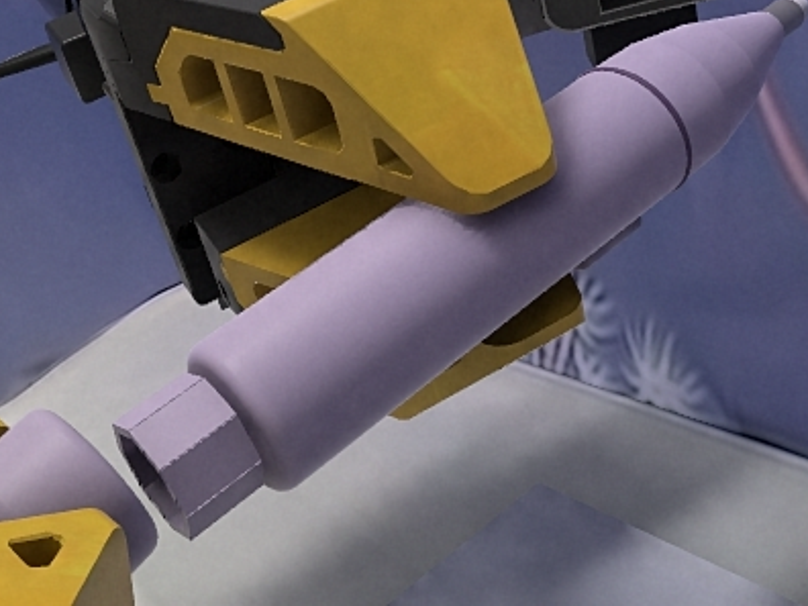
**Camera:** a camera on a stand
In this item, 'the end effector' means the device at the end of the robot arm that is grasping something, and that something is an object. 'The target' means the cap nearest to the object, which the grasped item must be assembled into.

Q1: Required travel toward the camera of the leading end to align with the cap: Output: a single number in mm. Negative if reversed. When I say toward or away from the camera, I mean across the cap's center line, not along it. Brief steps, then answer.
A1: Leading end at (150, 481), cap at (100, 471)
Gap along the axis ≈ 4.3 mm
Pushed straight in, it lands at (125, 507)
Its miss has a component of 5.7 px away from the camera
Scale that way ≈ 1.19 px/mm
Offset = 5.7 / 1.19 = 4.8 mm
Answer: +4.8
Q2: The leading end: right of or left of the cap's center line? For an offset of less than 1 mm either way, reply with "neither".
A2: right
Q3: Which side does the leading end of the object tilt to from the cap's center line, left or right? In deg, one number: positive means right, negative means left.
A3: -9
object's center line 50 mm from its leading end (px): (442, 266)
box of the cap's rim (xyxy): [47, 412, 154, 530]
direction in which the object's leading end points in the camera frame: [-0.79, 0.47, -0.39]
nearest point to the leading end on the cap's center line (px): (126, 445)
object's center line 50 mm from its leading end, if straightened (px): (406, 221)
